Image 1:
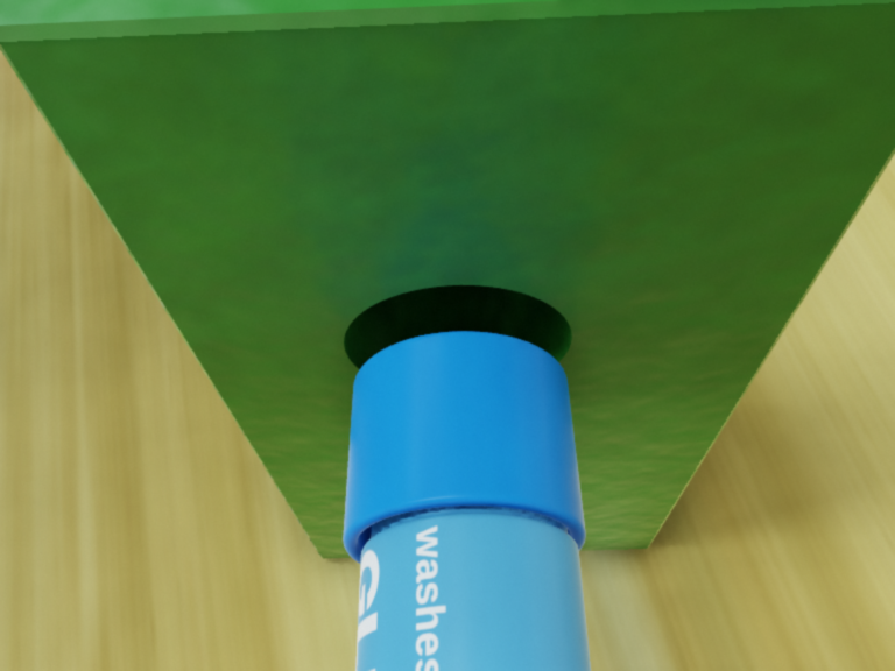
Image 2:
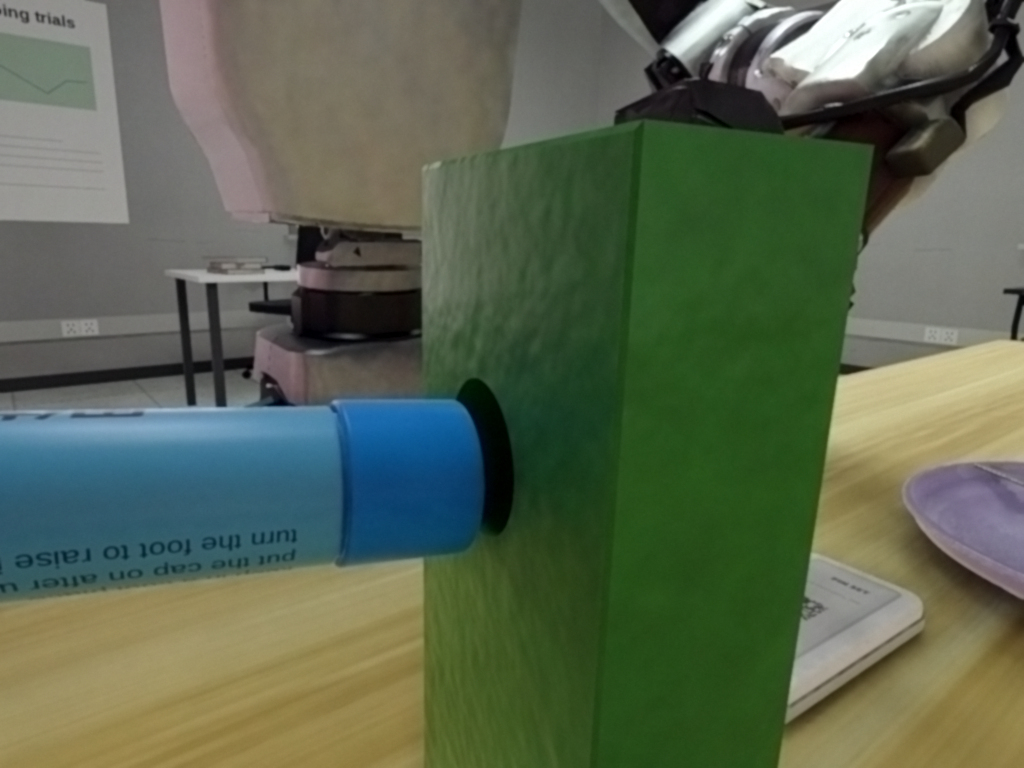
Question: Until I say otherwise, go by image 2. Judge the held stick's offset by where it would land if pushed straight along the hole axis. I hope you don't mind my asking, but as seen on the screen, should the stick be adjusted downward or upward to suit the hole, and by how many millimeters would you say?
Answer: Upward, 3 mm
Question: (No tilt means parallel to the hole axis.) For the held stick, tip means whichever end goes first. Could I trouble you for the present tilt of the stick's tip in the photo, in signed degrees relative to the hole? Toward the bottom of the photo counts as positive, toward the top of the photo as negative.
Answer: +4.1°
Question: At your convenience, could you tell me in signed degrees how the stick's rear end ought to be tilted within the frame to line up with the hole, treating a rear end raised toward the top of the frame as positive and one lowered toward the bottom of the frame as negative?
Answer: -4.1°
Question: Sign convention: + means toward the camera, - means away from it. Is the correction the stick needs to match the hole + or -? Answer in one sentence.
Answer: The correction is +.
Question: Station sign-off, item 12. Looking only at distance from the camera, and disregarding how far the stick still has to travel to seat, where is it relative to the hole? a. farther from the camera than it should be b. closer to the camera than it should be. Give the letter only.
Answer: a
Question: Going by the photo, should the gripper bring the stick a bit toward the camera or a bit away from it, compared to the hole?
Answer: A bit toward the camera, 1 mm.
